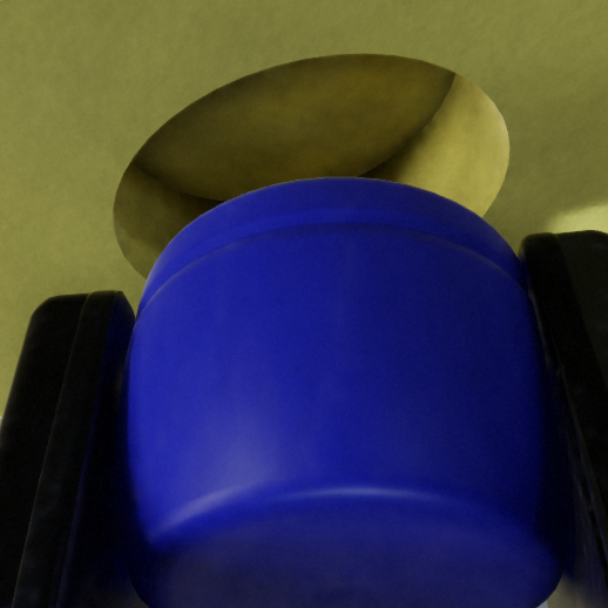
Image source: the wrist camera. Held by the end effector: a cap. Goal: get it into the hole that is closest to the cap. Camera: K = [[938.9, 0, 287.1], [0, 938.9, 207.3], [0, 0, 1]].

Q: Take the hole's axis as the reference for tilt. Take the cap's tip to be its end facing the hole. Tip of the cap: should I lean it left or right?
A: Left.
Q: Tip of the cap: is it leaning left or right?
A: Right.
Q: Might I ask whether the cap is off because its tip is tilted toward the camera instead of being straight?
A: No
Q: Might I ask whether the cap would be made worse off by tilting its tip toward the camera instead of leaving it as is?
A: No
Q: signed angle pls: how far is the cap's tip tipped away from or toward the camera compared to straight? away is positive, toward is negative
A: +8°
